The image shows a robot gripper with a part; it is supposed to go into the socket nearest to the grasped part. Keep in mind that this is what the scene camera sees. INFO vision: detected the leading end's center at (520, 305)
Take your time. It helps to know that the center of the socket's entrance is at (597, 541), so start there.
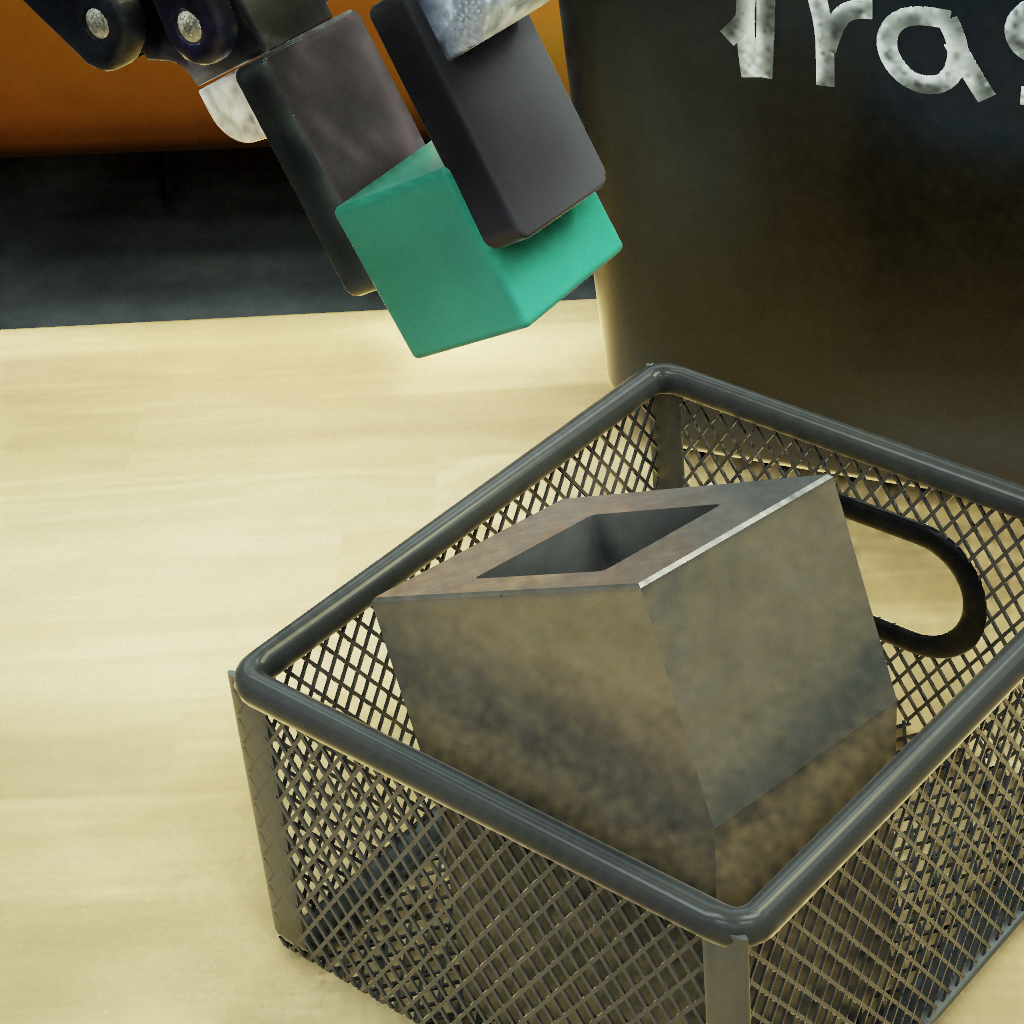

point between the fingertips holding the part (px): (470, 237)
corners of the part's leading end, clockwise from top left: (412, 362), (512, 283), (628, 247), (528, 329)
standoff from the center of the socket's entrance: 35.7 mm
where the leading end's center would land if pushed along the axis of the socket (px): (590, 532)
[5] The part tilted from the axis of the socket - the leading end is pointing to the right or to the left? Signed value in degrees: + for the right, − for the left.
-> +11.1
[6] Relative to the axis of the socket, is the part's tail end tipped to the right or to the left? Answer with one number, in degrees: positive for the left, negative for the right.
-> +11.1
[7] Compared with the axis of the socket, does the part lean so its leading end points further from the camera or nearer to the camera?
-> further
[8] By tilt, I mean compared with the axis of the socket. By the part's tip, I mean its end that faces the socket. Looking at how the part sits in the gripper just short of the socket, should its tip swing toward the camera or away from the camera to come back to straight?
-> Its tip should swing 5.0° toward the camera.
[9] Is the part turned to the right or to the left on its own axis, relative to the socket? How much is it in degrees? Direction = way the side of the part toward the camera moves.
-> right, 1.5°
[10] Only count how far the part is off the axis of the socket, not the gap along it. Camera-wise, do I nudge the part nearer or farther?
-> nearer
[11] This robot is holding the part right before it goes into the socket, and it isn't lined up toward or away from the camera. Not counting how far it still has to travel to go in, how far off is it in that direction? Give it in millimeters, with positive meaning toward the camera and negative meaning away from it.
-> -7.6 mm
